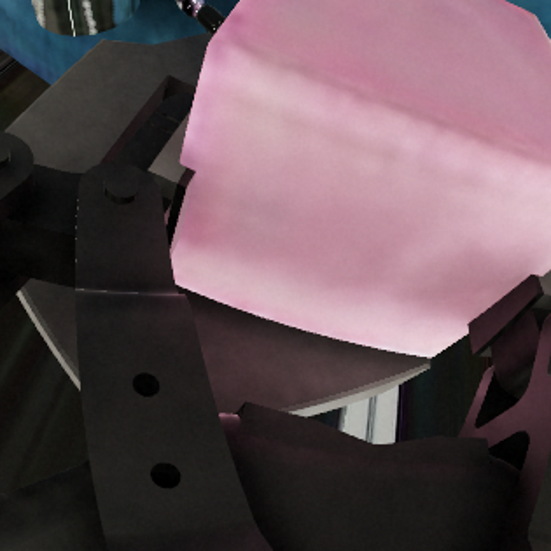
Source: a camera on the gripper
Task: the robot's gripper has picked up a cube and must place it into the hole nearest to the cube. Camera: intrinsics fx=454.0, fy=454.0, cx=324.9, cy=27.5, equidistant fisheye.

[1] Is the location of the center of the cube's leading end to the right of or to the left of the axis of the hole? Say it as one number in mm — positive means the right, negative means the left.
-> +28.3
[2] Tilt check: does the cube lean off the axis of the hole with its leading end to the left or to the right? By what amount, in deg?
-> 0 degrees
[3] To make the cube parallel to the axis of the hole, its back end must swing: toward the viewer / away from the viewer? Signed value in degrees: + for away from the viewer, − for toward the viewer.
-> 0
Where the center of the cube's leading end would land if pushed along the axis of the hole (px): (318, 227)
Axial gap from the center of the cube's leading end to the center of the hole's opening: 2.7 mm
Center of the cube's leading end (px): (321, 222)
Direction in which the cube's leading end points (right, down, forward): [-0.34, 0.81, 0.47]
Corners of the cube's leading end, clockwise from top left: (239, 106), (428, 176), (431, 359), (157, 278)
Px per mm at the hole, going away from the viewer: 2.7
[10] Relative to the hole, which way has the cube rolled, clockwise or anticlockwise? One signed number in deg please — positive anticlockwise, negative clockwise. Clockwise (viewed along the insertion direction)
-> +1
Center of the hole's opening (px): (228, 185)
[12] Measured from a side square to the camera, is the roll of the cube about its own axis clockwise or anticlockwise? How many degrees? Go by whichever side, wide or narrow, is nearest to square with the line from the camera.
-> Anticlockwise, 17 degrees
